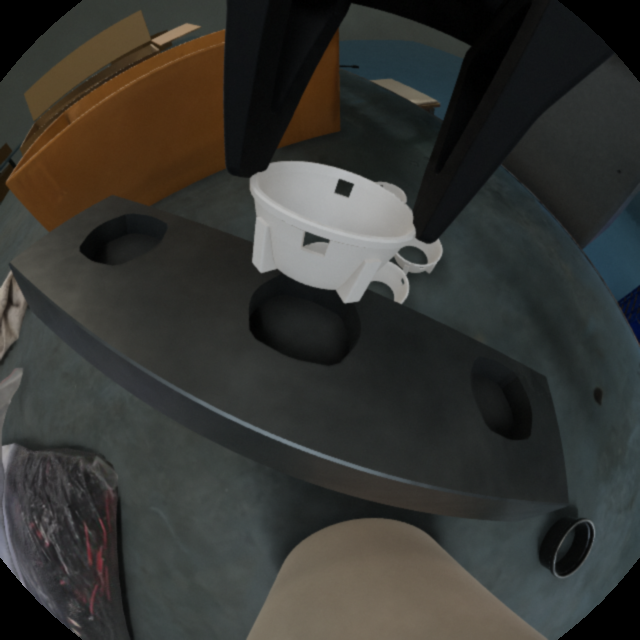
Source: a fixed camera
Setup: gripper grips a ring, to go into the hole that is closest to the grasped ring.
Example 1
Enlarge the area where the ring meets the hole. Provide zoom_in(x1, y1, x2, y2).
zoom_in(160, 160, 420, 420)
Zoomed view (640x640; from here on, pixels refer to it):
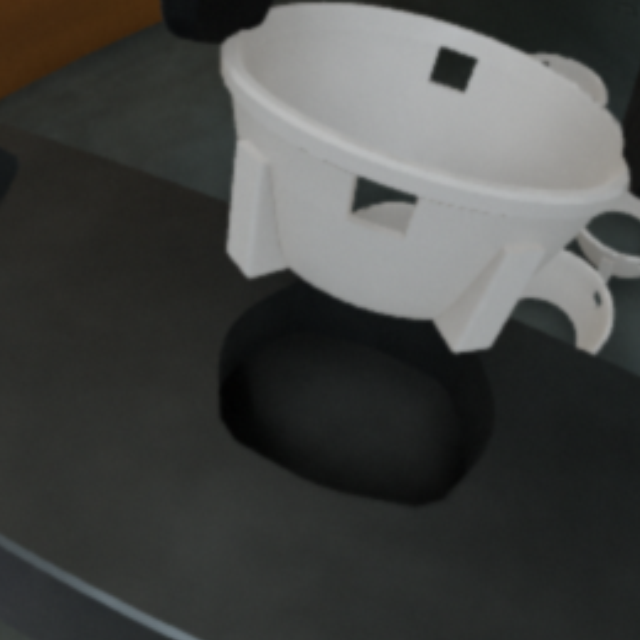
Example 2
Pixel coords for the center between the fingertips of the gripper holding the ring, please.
(427, 106)
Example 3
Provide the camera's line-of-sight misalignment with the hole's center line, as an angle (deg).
46°
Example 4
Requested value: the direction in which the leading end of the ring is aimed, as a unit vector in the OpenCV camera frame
[-0.26, 0.64, 0.72]
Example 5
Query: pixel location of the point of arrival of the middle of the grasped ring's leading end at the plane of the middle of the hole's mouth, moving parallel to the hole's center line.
(342, 371)
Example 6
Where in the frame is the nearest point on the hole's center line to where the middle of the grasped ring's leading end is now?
(413, 236)
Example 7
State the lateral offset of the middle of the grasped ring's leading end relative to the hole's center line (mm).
2.5 mm
